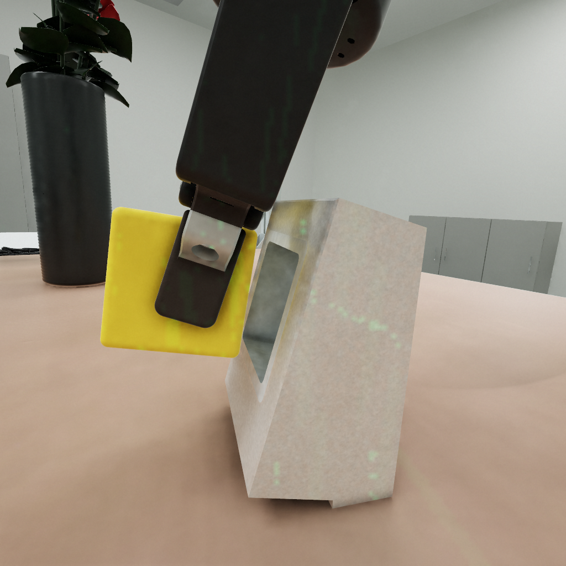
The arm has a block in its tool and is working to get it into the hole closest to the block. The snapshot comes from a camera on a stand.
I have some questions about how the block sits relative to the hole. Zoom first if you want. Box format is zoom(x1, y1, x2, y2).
zoom(40, 140, 330, 430)
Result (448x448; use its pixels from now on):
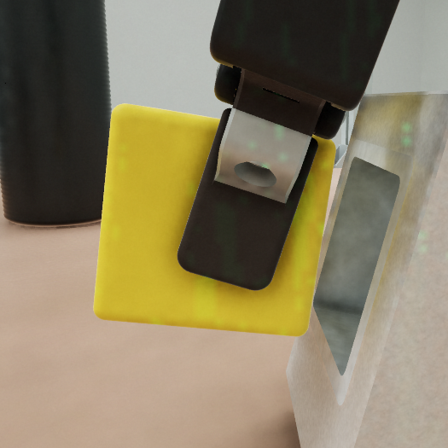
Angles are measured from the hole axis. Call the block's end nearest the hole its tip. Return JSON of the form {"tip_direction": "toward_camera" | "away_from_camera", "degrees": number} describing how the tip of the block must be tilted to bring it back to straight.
{"tip_direction": "away_from_camera", "degrees": 6}
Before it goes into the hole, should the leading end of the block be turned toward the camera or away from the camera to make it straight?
away
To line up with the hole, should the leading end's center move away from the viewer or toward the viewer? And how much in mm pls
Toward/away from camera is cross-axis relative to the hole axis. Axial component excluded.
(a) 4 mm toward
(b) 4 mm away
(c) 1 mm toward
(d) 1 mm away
a
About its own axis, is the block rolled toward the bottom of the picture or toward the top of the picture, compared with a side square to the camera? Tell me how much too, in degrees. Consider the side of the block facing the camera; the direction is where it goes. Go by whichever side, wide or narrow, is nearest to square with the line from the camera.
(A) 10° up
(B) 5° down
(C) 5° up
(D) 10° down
D
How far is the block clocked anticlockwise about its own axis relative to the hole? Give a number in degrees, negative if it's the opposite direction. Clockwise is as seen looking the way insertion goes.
2
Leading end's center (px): x=315, y=224
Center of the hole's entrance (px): x=348, y=252
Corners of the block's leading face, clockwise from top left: x=320, y=136, x=338, y=141, x=307, y=339, x=298, y=282
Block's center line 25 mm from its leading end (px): x=226, y=212
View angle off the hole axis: 74°
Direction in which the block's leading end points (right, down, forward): [0.97, 0.13, 0.21]
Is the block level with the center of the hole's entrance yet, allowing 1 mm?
No
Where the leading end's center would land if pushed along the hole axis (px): x=349, y=232
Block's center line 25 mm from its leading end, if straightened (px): x=227, y=204
